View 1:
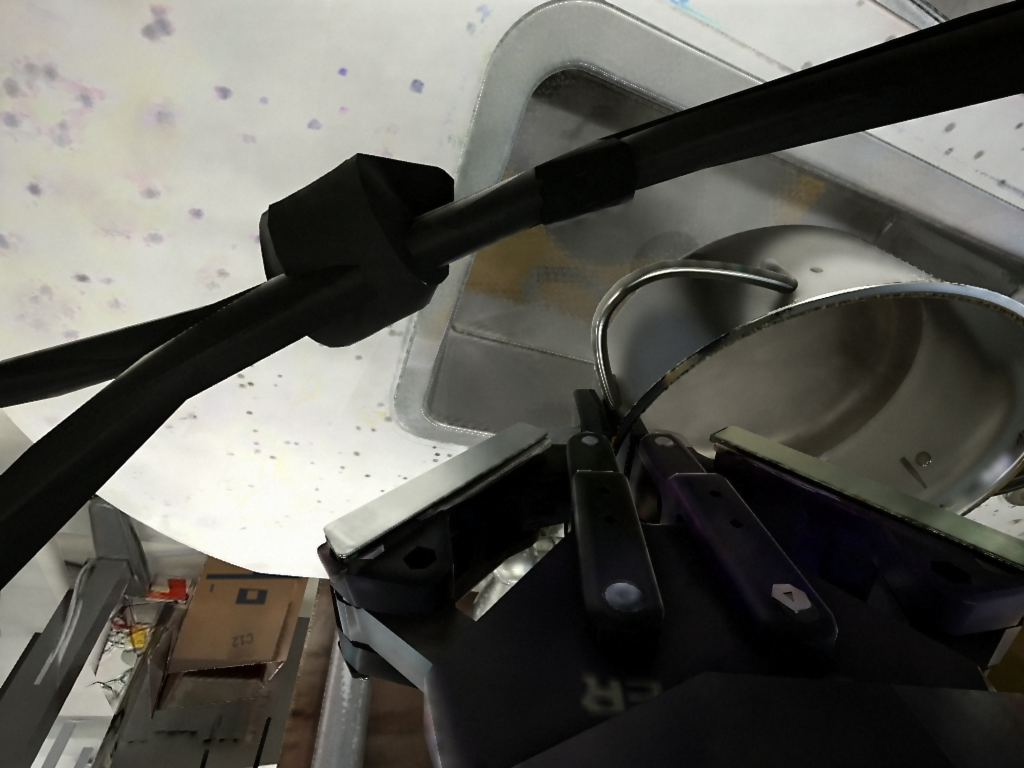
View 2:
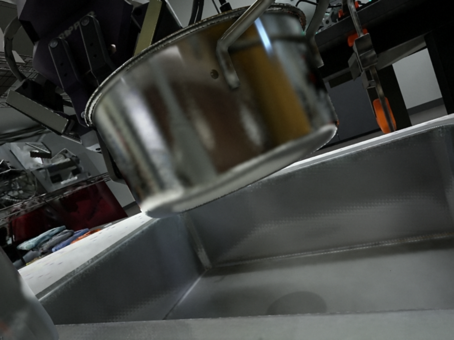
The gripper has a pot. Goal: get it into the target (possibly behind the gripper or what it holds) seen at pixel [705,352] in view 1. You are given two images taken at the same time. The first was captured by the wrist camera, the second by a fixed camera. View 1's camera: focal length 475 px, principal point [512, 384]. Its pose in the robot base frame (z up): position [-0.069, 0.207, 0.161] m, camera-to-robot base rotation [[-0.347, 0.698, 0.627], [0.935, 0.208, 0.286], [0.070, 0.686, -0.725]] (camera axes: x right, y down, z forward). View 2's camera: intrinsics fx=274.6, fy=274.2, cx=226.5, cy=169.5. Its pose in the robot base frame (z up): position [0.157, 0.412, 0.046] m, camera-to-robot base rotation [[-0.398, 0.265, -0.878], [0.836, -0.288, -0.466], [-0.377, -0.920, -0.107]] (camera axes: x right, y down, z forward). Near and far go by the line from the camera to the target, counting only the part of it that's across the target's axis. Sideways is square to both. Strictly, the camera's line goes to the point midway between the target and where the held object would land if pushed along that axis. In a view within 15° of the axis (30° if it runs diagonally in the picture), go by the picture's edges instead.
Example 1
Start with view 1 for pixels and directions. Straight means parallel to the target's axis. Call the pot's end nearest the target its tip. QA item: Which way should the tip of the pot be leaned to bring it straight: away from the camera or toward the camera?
The tip should be leaned 6.0° toward the camera.
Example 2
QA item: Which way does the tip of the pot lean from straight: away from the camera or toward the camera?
The tip leans 6.0° away from the camera.
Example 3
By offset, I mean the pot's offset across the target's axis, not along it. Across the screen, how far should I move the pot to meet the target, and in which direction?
8 mm to the left
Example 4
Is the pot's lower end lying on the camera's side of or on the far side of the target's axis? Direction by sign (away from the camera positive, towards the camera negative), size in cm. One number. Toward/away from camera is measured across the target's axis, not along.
-0.7
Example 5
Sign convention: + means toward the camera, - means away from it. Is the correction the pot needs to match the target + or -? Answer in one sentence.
The correction is -.
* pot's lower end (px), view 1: [734, 359]
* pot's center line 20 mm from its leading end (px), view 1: [754, 390]
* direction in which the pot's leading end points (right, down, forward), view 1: [-0.01, -0.62, 0.78]
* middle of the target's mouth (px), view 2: [251, 212]
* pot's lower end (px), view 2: [244, 179]
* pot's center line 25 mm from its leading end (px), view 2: [225, 140]
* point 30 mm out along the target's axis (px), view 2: [230, 162]
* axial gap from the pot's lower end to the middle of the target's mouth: 1.7 cm
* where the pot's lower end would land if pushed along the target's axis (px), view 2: [254, 206]
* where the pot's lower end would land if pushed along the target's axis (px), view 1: [717, 333]
